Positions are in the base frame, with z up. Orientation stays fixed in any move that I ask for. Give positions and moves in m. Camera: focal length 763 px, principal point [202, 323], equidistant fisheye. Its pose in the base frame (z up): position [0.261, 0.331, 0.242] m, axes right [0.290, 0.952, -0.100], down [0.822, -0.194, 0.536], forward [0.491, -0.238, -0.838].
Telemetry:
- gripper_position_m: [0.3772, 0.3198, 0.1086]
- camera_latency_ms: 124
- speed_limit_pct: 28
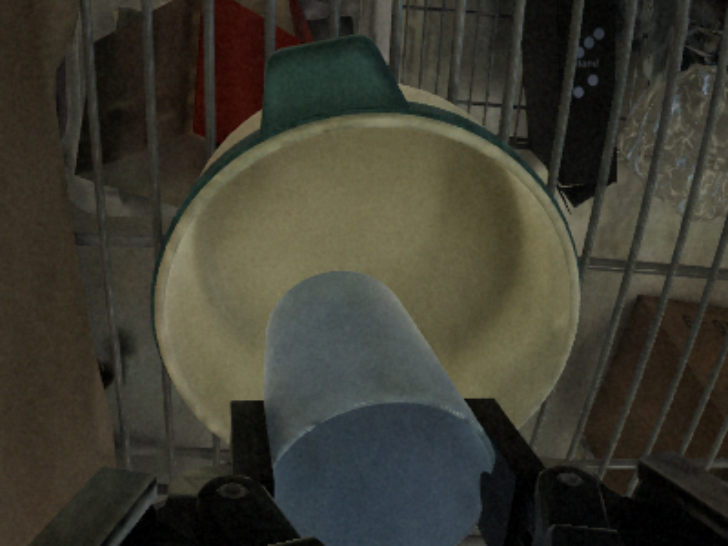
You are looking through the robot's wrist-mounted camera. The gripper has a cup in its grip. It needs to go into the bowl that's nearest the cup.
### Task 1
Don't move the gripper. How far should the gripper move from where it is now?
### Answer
[0.0000, 0.0000, 0.0000]
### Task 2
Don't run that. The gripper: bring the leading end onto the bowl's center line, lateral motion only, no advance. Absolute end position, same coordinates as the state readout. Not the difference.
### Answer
[0.3847, 0.3294, 0.1086]
